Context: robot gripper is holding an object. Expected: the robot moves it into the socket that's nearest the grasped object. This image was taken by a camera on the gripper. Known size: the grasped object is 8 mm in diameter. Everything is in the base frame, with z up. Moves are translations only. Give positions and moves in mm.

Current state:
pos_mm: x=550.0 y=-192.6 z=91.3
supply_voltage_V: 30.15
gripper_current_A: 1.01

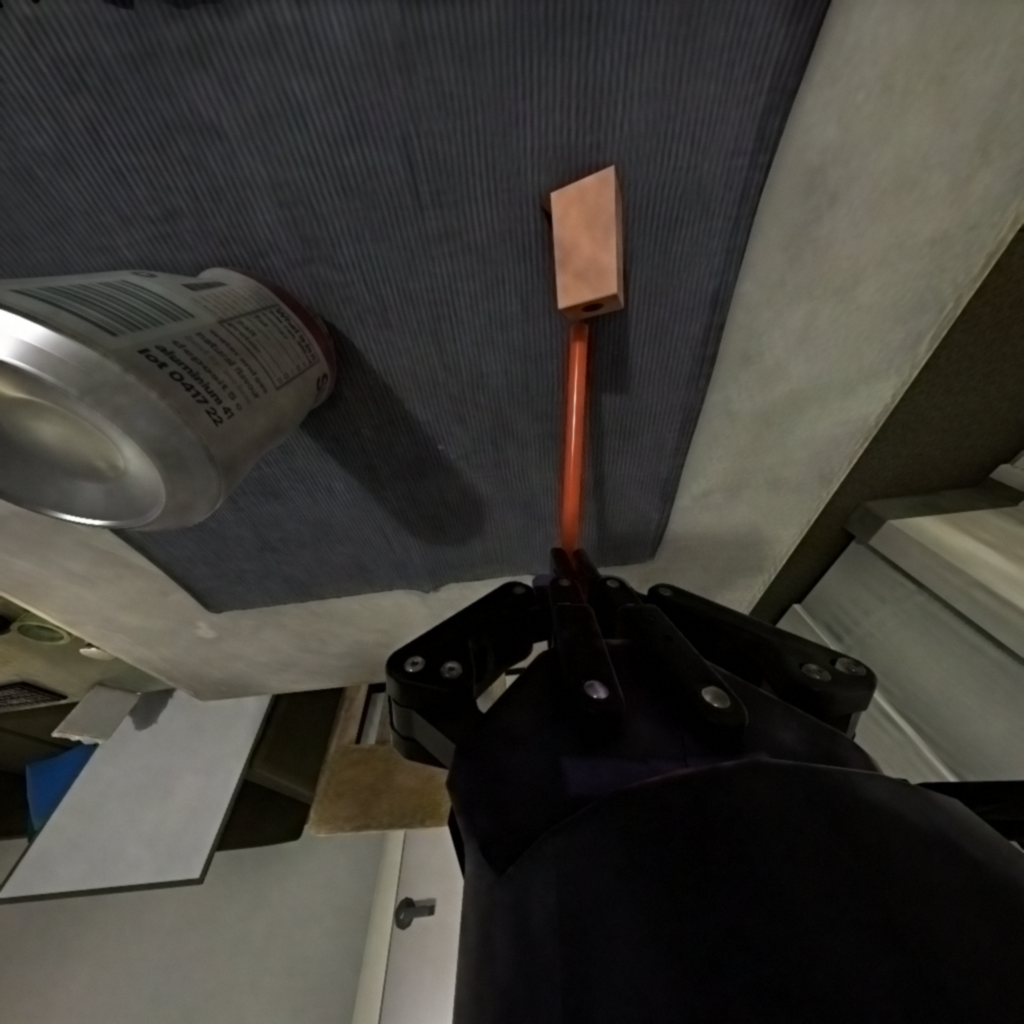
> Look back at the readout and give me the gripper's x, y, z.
x=550.0 y=-192.6 z=91.3
